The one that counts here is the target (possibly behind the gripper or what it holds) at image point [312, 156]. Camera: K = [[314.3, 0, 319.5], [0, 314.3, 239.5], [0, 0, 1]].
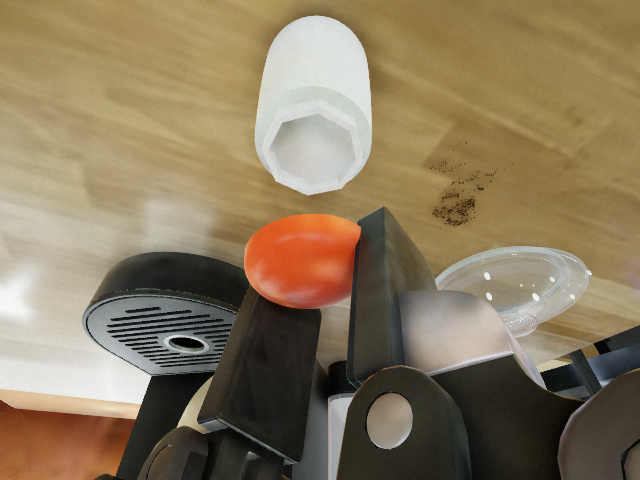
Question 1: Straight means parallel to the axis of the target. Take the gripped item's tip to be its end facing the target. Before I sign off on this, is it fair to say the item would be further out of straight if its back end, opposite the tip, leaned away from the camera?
Yes

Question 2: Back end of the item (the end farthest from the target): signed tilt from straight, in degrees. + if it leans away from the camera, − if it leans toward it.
4°

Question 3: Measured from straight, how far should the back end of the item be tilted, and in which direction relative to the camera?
4°, toward the camera

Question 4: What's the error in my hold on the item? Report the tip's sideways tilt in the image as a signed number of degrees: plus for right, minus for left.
-5°

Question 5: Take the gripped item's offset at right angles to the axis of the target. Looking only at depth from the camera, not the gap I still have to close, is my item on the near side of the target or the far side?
It's on the far side.

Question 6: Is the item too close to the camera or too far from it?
Too far

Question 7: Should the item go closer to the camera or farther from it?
Closer
